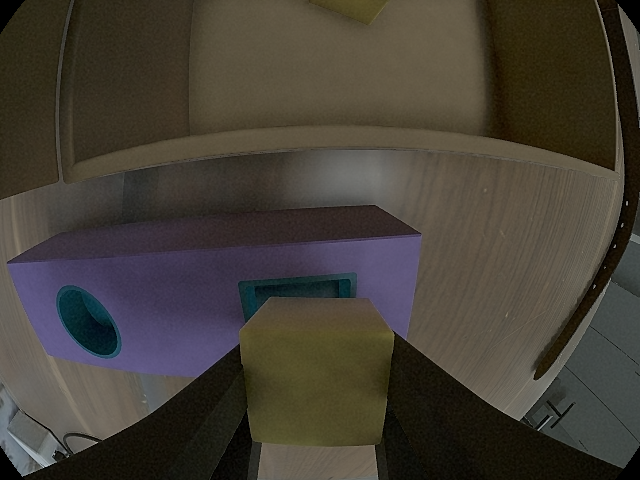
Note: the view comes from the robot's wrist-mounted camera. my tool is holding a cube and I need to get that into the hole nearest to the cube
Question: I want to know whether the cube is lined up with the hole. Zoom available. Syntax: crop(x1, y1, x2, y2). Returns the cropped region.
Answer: crop(190, 210, 440, 460)
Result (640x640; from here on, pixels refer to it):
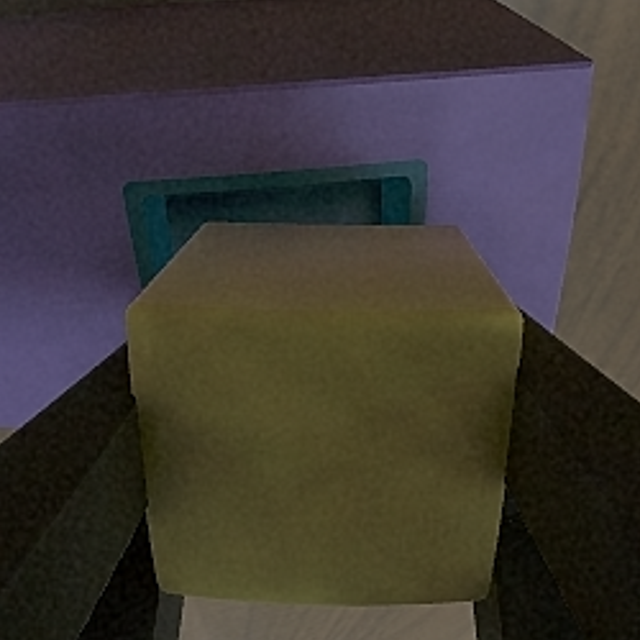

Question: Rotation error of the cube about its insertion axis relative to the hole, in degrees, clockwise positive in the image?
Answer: +3
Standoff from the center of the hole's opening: 8 mm
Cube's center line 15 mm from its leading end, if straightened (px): (354, 453)

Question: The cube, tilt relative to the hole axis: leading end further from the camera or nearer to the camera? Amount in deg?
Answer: Further, 19 degrees
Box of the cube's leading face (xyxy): [202, 219, 461, 444]
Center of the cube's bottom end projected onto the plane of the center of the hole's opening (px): (320, 294)
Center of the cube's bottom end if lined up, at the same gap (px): (291, 344)
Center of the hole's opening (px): (284, 296)

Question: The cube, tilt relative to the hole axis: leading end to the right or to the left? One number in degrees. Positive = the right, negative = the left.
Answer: 7

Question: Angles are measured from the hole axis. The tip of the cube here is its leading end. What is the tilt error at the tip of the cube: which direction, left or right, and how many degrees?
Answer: Right, 7°

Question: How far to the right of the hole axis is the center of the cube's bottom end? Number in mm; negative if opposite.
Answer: 4
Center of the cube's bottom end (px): (330, 342)
